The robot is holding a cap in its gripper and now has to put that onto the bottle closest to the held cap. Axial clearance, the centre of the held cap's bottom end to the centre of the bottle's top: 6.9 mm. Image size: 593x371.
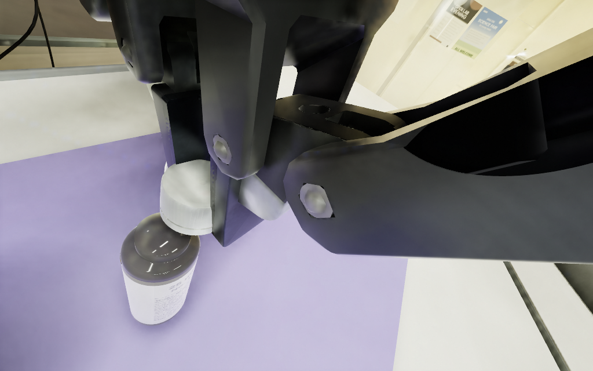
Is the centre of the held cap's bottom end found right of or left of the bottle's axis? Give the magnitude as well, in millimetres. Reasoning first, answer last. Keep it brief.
Leading end at [197, 208], bottle at [164, 231]
Gap along the axis ≈ 6.9 mm
Pushed straight on, it lands at [194, 220]
Its miss has a component of 28.0 px right
Scale that way ≈ 3.28 px/mm
Offset = 28.0 / 3.28 = 8.5 mm
Final answer: Right, 8.5 mm
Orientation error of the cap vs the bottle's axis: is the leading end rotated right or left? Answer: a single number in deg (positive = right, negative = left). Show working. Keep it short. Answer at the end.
Leading end at [197, 208]
10 mm back along its center line: [201, 188]
If it were straight, that would be at [201, 189]
The difference has a component of 0.6 px left
At about 3.49 px/mm, that's 0.6 / 3.49 = 0.2 mm
Its upper end leans asin(0.2 / 10) = 1° that way, so its leading end points right
Final answer: 1
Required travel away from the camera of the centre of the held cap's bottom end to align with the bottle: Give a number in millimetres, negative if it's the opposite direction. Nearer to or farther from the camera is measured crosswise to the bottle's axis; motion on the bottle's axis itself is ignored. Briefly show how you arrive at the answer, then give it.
Leading end at [197, 208], bottle at [164, 231]
Gap along the axis ≈ 6.9 mm
Pushed straight on, it lands at [194, 220]
Its miss has a component of 13.0 px away from the camera
Scale that way ≈ 2.51 px/mm
Offset = 13.0 / 2.51 = 5.2 mm
Final answer: -5.2
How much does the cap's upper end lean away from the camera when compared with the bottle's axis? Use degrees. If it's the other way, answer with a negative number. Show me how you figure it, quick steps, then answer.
Leading end at [197, 208]
10 mm back along its center line: [201, 188]
If it were straight, that would be at [201, 189]
The difference has a component of 0.7 px away from the camera
At about 2.39 px/mm, that's 0.7 / 2.39 = 0.3 mm
Its upper end leans asin(0.3 / 10) = 2° that way, so its leading end points towards the camera
Final answer: 2
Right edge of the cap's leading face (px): [229, 210]
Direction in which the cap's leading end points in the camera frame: [-0.40, 0.69, 0.60]
